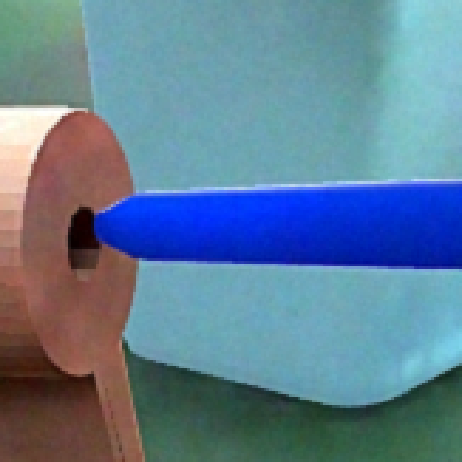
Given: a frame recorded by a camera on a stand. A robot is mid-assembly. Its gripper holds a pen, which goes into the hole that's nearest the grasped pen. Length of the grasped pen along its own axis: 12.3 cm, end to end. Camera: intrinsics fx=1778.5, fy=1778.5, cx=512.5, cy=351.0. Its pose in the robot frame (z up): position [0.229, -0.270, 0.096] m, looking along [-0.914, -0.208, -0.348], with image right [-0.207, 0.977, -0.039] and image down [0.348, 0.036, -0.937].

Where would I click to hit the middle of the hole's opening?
(84, 243)
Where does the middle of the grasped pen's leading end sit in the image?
(104, 226)
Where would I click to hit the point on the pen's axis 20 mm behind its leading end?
(266, 225)
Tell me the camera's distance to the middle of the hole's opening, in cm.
18.3 cm
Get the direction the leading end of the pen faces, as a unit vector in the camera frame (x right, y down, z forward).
[-0.86, -0.03, 0.50]
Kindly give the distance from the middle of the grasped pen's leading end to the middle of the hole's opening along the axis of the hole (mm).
3.1
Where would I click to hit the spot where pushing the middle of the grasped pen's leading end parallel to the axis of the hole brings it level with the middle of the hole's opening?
(74, 225)
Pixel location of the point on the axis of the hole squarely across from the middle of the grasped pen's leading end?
(113, 244)
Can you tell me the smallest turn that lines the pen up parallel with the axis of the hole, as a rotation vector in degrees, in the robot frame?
[-7, 0, 17]
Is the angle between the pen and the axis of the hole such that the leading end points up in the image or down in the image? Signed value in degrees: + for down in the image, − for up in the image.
1
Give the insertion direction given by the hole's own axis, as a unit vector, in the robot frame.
[0.00, -1.00, 0.00]
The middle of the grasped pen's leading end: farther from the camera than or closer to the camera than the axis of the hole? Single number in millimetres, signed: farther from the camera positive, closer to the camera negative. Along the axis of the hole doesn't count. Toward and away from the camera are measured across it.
-2.1
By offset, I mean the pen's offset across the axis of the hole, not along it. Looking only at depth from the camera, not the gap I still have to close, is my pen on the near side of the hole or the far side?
It's on the near side.
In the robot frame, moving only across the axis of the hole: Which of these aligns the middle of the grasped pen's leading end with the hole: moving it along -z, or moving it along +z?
-z
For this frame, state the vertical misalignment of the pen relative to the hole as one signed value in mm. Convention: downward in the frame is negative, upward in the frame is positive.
+1.7 mm
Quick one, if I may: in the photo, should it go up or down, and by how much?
Down, 1.7 mm
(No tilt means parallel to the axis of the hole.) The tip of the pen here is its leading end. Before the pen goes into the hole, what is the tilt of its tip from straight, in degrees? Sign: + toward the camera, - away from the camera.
-18°
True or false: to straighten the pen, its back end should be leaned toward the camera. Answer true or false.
false
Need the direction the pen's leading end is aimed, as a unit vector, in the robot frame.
[-0.29, -0.95, -0.11]
